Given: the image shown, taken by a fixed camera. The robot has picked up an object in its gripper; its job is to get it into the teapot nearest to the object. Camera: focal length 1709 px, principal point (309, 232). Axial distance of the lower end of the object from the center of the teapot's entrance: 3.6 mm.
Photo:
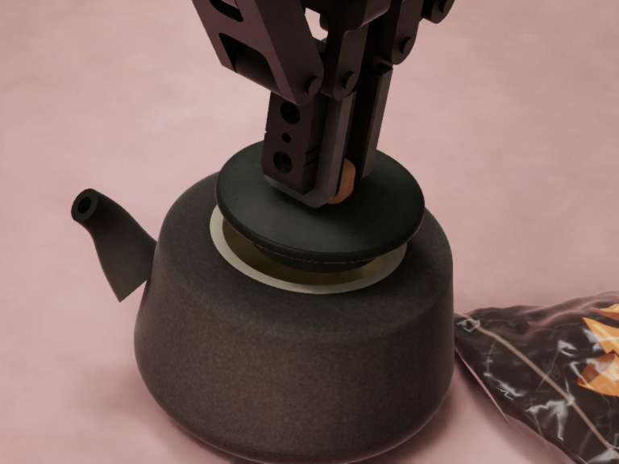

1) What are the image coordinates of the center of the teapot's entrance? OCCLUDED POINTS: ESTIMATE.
(308, 230)
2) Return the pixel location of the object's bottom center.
(316, 228)
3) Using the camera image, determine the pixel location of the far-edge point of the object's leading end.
(321, 187)
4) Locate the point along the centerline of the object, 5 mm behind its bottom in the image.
(317, 215)
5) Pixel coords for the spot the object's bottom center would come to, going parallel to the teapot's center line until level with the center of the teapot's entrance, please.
(314, 238)
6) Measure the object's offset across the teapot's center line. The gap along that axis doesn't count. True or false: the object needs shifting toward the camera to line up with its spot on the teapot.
False
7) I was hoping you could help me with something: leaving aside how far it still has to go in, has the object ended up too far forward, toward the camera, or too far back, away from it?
forward
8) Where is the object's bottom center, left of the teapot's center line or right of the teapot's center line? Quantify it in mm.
2.0 mm right
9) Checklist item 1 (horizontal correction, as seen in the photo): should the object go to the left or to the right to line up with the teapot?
Left
